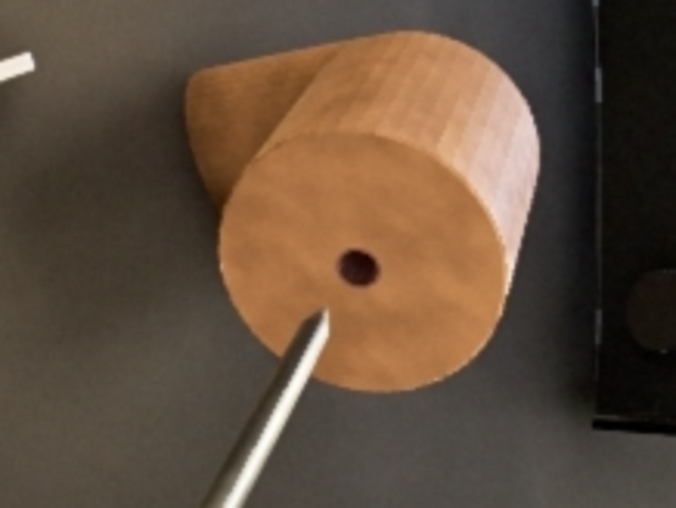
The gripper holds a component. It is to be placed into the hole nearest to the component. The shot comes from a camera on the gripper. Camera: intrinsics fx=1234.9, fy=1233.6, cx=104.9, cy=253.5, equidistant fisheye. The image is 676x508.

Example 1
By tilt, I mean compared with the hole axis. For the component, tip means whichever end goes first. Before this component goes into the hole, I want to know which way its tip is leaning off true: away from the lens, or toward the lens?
Away from the lens
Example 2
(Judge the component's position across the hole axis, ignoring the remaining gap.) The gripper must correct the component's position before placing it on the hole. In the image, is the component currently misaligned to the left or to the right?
To the left
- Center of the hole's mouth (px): (358, 268)
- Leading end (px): (323, 310)
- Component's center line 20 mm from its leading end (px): (285, 383)
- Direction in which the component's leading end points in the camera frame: [0.38, -0.41, 0.83]
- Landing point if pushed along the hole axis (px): (347, 266)
